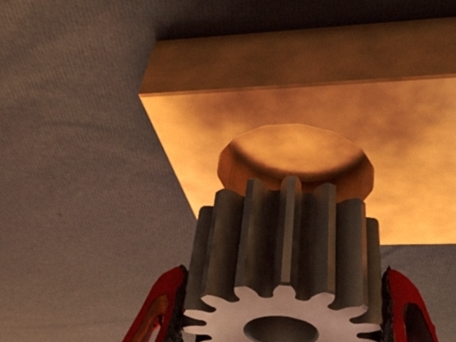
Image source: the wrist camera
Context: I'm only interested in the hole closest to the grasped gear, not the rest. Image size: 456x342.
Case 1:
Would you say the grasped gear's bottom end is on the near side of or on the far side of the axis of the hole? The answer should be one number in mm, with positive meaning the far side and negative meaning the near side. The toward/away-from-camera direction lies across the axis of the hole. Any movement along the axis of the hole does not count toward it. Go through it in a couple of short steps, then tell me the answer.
Leading end at (287, 229), hole at (295, 176)
Gap along the axis ≈ 27.9 mm
Pushed straight in, it lands at (296, 139)
Its miss has a component of 37.1 px to the near side
Scale that way ≈ 2.34 px/mm
Offset = 37.1 / 2.34 = 15.9 mm
Final answer: -15.9
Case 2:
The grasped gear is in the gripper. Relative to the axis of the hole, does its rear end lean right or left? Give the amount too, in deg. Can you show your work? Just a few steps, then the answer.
Leading end at (287, 229)
20 mm back along its center line: (282, 309)
If it were straight, that would be at (280, 308)
The difference has a component of 2.6 px right
At about 4.68 px/mm, that's 2.6 / 4.68 = 0.6 mm
Its rear end leans asin(0.6 / 20) = 2° that way, so its leading end points left
Final answer: 2° right
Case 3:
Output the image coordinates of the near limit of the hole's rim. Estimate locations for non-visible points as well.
(300, 123)
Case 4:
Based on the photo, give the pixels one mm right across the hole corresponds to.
3.6
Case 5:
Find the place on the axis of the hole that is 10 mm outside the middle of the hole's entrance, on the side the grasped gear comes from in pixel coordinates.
(292, 206)
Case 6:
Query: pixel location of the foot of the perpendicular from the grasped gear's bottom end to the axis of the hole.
(286, 264)
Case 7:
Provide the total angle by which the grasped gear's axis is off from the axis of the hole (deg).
2
